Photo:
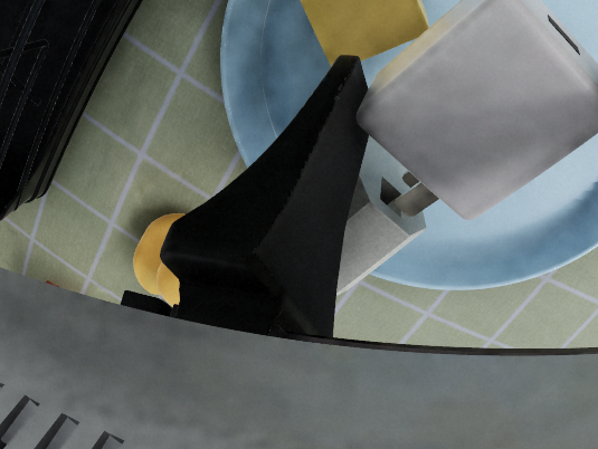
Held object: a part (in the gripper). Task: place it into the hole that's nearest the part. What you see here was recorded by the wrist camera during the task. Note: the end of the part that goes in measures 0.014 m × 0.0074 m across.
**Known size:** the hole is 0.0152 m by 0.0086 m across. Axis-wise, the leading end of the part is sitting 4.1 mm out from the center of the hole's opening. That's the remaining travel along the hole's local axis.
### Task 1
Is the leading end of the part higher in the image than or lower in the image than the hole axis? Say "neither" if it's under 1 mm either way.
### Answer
lower

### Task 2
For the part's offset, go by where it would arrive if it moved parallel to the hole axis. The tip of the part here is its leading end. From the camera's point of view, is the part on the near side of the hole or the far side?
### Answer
The near side.

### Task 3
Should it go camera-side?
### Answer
No.

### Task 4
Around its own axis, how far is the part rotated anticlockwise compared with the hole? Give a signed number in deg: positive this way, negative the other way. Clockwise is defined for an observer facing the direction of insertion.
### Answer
0

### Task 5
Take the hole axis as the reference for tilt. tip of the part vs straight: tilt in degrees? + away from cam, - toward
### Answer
+13°

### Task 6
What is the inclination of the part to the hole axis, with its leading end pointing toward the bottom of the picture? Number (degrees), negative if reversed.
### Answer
-4

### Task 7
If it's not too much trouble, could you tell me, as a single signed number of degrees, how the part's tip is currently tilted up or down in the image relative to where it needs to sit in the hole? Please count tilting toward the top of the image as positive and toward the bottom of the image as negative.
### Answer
+4°
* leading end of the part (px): (405, 196)
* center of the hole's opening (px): (391, 196)
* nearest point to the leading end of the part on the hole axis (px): (400, 188)
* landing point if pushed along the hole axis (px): (395, 204)
